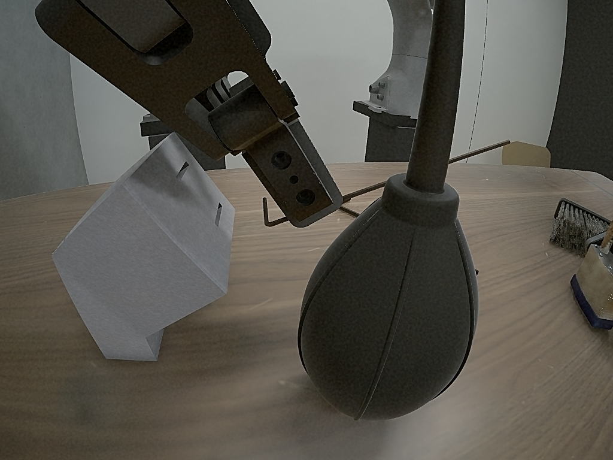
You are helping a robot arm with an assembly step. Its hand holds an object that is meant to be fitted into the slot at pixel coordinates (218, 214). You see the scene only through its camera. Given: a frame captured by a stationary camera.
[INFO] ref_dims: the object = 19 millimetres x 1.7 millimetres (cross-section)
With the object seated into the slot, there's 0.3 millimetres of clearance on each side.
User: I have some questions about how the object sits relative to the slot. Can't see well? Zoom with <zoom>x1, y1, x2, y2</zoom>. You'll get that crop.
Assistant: <zoom>140, 50, 420, 330</zoom>
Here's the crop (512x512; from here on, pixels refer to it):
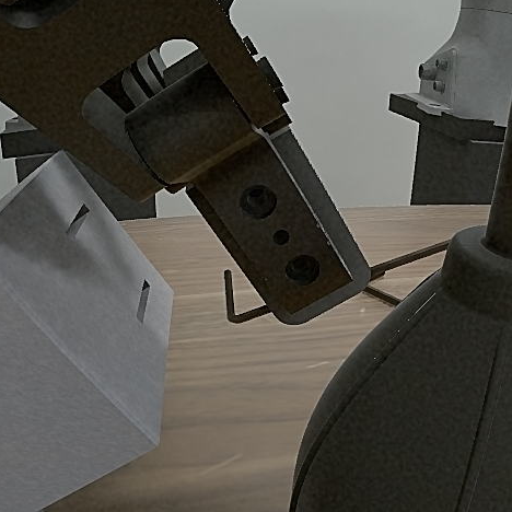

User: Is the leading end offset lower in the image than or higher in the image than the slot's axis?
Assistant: Lower

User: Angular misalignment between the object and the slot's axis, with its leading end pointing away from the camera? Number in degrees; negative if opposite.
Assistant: -3

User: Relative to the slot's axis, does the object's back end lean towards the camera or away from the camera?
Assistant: Away

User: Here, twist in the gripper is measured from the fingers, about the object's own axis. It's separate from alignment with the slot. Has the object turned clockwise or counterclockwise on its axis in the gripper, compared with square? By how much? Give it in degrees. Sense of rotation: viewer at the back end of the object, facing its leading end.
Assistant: Counterclockwise, 10°

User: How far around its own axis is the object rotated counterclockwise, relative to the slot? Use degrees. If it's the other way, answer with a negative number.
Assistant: +11

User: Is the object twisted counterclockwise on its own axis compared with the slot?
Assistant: Yes
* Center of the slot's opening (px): (143, 300)
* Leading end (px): (224, 298)
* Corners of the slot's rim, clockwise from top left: (144, 278), (150, 285), (142, 324), (136, 317)
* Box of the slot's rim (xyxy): [136, 278, 150, 324]
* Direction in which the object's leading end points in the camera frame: [-0.94, 0.34, 0.06]
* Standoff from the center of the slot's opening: 17.8 mm
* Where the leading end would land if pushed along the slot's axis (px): (163, 335)
